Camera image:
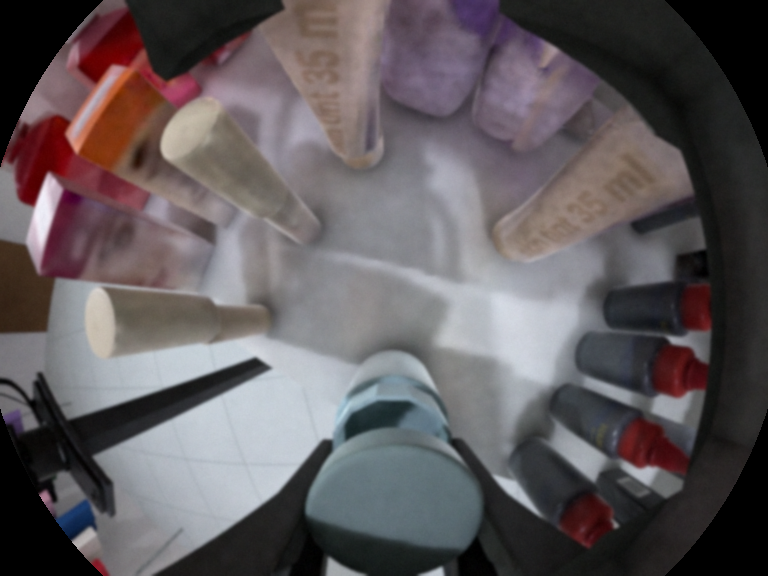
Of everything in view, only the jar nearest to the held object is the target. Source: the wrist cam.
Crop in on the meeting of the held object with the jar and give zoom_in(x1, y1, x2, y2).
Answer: zoom_in(320, 306, 590, 576)
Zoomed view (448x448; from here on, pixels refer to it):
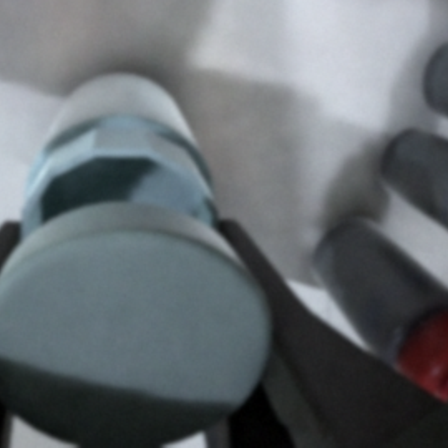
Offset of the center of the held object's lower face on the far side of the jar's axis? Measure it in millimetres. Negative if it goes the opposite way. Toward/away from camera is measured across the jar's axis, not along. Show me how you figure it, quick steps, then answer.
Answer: Leading end at (122, 311), jar at (119, 238)
Gap along the axis ≈ 9.7 mm
Pushed straight on, it lands at (122, 281)
Its miss has a component of 42.9 px away from the camera
Scale that way ≈ 4.37 px/mm
Offset = 42.9 / 4.37 = 9.8 mm
Final answer: 9.8
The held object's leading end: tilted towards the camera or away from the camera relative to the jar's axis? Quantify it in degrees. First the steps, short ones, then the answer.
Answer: If it were straight, the held object would be seen about 39° from end-on
It's seen about 29° from end-on
Its back end leans 39 - 29 = 10° towards the camera, so its leading end points away from the camera
Final answer: 10 degrees away
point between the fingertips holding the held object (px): (119, 238)
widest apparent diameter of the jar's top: 198 px
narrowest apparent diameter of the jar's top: 164 px
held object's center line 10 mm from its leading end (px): (124, 341)
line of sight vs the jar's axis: 30 degrees
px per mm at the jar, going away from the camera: 4.6
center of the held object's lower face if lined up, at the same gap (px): (119, 266)
